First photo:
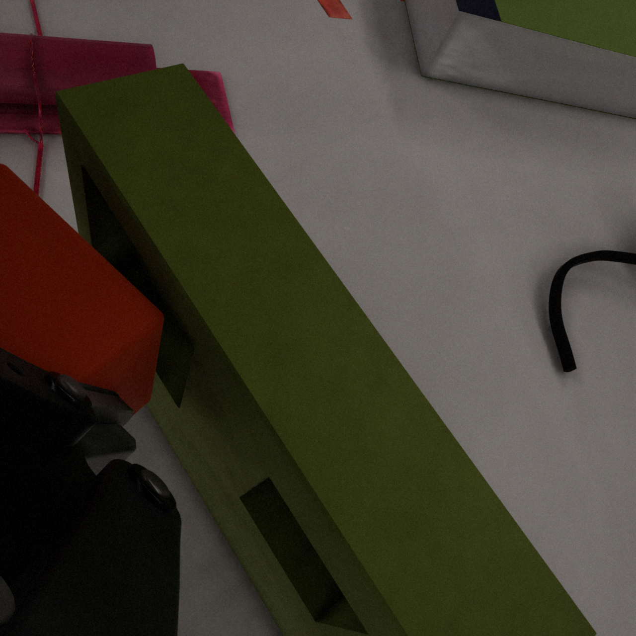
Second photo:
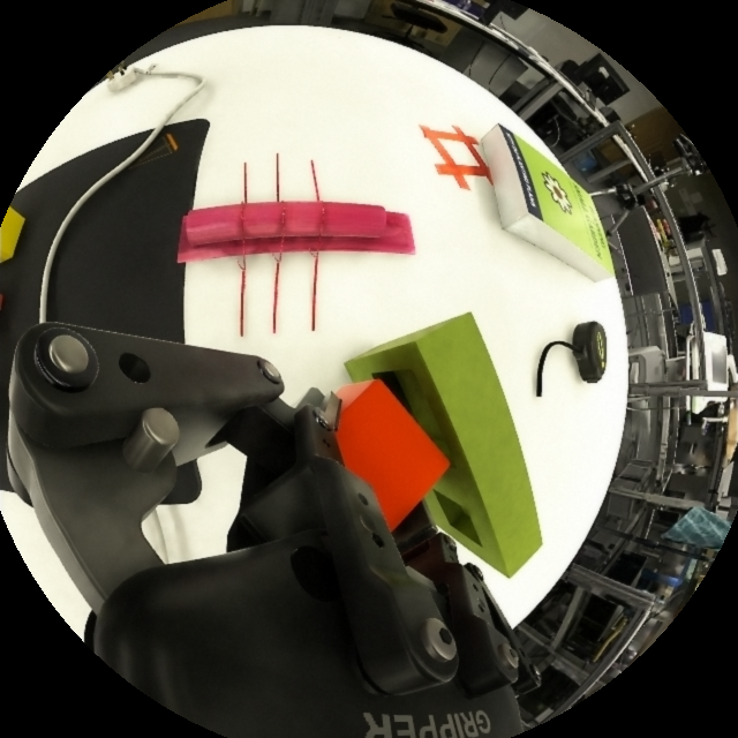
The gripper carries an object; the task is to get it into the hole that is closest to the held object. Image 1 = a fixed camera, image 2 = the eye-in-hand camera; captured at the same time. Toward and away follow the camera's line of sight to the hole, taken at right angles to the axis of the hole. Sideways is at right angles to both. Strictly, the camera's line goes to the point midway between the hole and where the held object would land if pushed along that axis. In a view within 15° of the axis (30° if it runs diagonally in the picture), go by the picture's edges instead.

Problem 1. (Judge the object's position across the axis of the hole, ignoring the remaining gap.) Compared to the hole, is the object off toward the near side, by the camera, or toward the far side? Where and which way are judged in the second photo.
Toward the near side, 5.5 mm.
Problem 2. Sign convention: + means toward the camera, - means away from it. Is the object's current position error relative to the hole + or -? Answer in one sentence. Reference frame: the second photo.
The error is +.
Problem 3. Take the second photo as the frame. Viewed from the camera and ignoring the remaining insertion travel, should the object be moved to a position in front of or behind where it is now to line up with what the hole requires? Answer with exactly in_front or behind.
behind
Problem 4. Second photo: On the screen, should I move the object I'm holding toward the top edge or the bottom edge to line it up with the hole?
bottom
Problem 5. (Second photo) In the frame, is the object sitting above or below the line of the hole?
Above
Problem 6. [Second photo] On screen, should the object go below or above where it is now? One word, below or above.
below
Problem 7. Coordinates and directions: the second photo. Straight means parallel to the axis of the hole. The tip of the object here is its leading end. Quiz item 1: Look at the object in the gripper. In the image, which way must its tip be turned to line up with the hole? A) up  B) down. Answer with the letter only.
B
